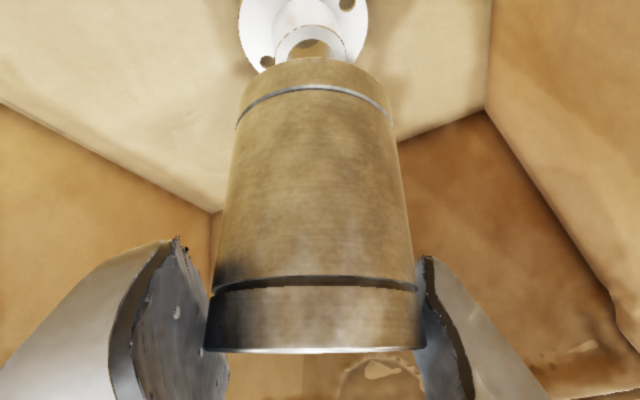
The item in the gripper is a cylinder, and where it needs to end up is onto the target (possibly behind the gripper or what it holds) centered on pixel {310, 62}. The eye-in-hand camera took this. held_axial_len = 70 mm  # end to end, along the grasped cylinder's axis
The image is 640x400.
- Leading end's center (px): (314, 121)
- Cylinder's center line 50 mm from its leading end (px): (315, 265)
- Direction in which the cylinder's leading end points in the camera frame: [-0.01, -0.90, 0.43]
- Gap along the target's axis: 29.0 mm
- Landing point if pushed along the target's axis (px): (305, 70)
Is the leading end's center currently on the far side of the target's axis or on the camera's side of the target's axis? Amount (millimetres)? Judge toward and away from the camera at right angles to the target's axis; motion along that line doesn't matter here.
Far side, 2.6 mm
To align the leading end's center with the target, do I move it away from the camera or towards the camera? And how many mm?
Towards, 2.6 mm
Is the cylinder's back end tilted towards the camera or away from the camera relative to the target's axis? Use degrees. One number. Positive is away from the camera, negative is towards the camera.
5
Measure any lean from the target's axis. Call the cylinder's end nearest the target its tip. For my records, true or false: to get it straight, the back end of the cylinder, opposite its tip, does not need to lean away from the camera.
True
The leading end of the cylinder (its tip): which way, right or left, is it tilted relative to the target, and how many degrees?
Right, 9°
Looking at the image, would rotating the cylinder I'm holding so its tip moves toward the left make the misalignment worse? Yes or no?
No
